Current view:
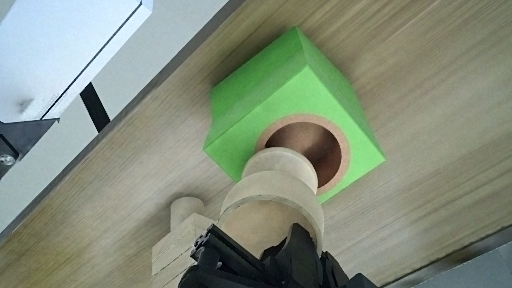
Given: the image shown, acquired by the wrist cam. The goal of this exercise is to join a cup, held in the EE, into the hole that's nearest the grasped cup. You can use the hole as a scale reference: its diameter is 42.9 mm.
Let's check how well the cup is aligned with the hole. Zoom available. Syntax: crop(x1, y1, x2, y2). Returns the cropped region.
crop(160, 90, 350, 280)
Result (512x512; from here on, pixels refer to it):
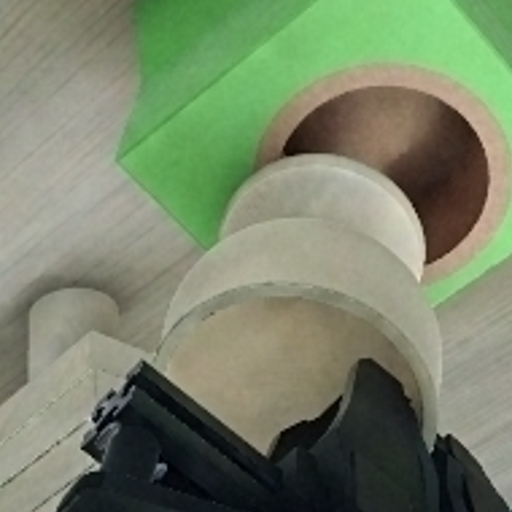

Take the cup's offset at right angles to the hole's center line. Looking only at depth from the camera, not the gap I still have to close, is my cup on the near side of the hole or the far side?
It's on the far side.

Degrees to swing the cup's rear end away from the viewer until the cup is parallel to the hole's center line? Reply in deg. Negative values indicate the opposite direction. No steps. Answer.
+3

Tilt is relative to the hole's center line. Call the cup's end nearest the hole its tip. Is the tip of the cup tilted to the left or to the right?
The tip is tilted to the right.

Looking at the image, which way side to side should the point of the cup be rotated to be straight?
Left
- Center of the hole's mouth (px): (382, 183)
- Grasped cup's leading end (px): (320, 247)
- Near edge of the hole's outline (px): (377, 85)
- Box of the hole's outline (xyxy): [276, 85, 488, 274]
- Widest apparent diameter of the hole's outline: 214 px
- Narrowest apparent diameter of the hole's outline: 188 px
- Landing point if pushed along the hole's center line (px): (320, 236)
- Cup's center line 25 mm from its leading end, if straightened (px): (321, 316)
